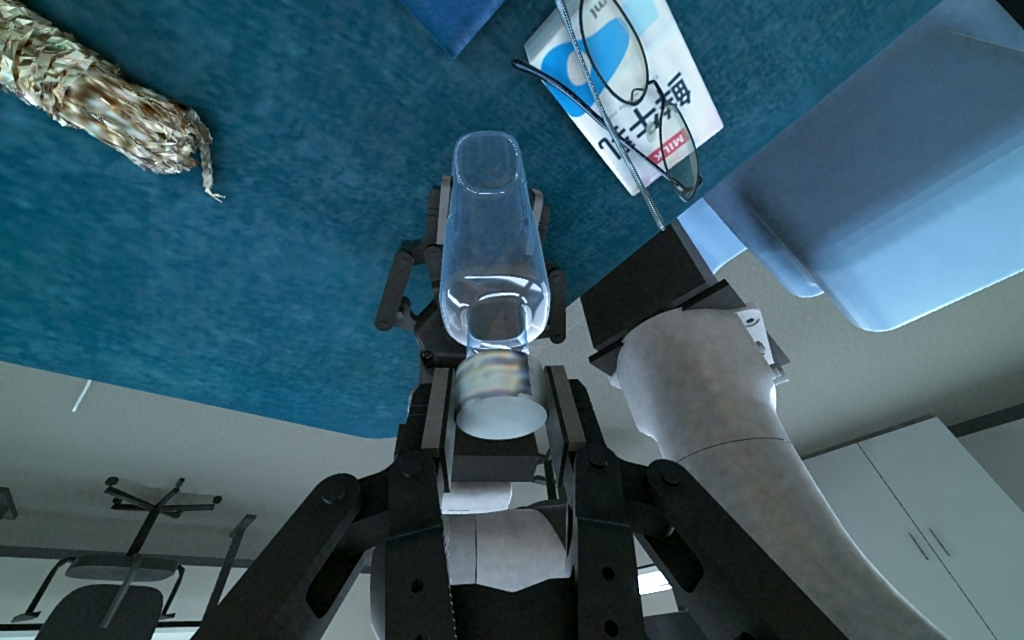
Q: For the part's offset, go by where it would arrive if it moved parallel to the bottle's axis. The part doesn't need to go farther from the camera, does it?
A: Yes, it does.

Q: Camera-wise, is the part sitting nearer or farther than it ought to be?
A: nearer
